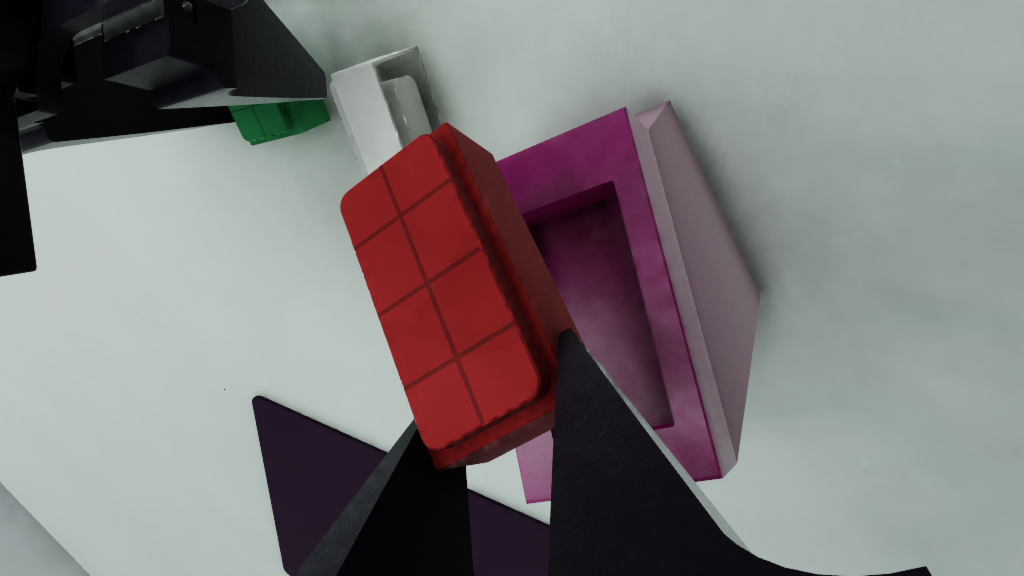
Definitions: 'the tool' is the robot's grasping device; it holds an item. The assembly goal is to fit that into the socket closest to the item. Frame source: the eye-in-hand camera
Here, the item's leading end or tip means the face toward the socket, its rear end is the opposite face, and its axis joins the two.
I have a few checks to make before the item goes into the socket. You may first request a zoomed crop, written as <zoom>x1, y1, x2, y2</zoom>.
<zoom>240, 80, 710, 550</zoom>
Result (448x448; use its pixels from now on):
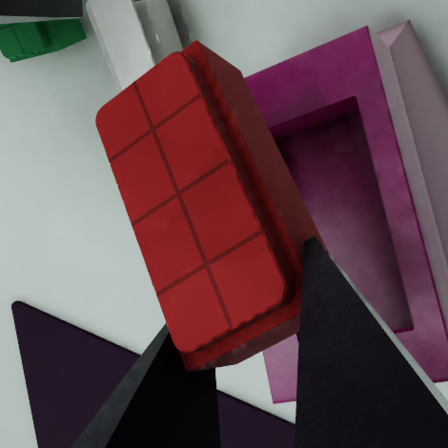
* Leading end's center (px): (237, 210)
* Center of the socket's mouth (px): (327, 223)
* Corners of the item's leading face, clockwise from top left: (145, 137), (239, 68), (353, 303), (234, 365)
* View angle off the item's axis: 31°
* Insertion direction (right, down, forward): [0.48, 0.08, 0.87]
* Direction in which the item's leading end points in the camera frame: [0.46, 0.16, 0.87]
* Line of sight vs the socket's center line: 22°
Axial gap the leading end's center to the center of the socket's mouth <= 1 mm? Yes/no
No
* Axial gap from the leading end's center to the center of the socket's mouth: 35.4 mm
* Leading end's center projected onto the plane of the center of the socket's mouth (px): (300, 217)
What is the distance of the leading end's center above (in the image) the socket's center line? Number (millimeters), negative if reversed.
0.8
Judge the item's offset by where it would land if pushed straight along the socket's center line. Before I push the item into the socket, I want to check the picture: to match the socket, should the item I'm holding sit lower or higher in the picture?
lower
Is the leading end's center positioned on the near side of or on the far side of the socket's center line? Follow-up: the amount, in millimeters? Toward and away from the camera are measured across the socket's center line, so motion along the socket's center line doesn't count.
Far side, 8.7 mm
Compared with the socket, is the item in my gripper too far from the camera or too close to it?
It's too far from the camera.
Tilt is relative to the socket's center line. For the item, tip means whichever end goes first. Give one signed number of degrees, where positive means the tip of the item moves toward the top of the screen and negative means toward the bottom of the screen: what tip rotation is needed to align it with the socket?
5
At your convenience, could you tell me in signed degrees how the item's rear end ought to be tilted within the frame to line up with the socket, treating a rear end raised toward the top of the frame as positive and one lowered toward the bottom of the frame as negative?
-5°
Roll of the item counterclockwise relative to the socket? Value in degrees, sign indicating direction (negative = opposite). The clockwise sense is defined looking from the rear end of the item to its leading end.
15
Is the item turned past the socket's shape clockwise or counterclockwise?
counterclockwise
